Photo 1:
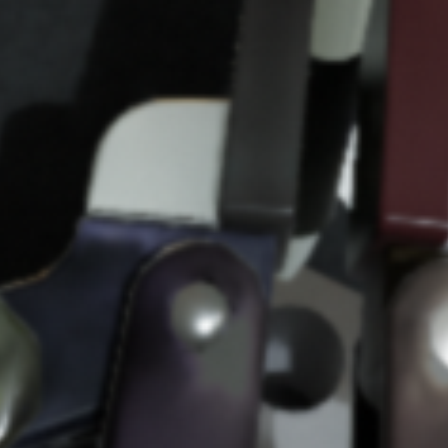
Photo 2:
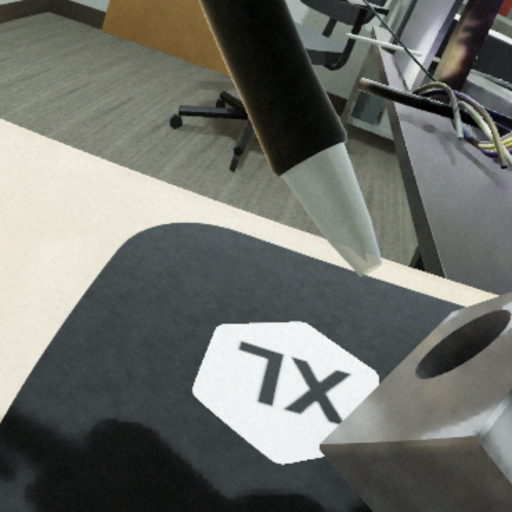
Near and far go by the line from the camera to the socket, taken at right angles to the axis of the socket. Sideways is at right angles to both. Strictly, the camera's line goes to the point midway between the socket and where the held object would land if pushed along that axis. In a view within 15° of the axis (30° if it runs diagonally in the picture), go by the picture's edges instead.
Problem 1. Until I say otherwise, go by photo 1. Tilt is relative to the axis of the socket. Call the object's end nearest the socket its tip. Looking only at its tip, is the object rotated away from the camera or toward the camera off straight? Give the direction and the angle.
Away from the camera, 5°
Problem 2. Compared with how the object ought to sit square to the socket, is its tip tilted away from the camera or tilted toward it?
Away from the camera
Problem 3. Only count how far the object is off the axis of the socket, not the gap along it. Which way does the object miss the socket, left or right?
left
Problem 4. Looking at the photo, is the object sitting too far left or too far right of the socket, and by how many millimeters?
Too far left, 4 mm
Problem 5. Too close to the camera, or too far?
Too far.
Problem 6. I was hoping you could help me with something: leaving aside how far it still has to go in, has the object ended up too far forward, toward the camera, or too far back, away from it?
back
